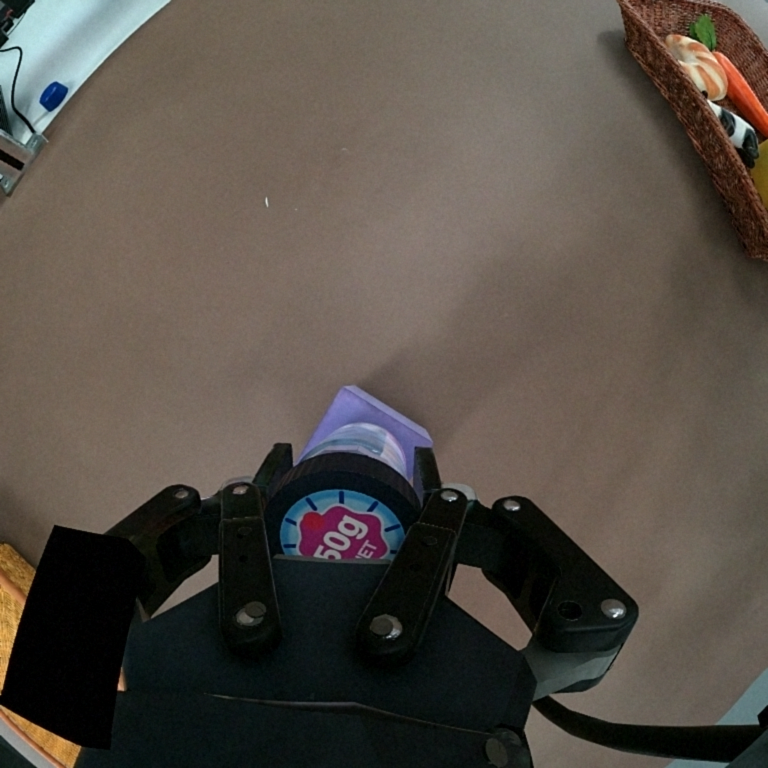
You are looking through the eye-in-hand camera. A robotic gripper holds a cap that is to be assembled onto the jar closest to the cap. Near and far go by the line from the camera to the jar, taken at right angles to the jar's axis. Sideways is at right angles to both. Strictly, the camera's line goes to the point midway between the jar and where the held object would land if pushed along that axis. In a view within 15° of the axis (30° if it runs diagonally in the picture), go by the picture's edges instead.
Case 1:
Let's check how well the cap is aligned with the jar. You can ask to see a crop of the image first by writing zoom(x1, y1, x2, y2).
zoom(250, 380, 480, 610)
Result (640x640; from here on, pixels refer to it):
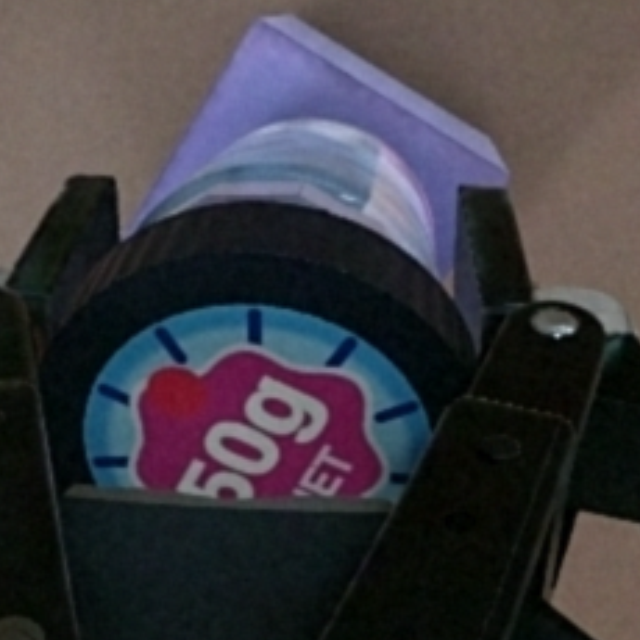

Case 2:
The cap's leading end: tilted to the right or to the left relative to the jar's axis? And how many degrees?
left, 5.9°

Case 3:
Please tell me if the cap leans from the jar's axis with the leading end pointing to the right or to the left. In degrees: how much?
left, 5.9°

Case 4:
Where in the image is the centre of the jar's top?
(260, 358)

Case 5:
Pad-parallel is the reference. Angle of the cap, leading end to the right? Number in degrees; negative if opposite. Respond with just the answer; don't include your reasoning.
+1.3

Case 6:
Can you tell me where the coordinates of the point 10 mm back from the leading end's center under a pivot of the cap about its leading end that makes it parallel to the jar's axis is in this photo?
(255, 422)

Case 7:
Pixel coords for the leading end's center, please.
(266, 392)

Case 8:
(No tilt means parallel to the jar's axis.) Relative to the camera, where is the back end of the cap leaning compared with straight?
Away from the camera

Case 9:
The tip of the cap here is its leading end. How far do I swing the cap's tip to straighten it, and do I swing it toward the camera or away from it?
11.4°, away from the camera

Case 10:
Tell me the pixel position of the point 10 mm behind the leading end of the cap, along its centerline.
(258, 439)

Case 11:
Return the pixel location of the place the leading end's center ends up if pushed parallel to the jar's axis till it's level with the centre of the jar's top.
(277, 363)

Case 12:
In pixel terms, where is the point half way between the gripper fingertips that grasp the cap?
(294, 240)

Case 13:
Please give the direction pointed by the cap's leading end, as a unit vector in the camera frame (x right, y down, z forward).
[0.01, -0.23, 0.97]

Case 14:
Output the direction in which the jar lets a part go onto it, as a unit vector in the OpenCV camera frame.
[0.04, -0.01, 1.00]

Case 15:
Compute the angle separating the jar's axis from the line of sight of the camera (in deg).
20.1°

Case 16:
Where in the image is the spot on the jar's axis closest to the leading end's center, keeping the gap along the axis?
(248, 386)
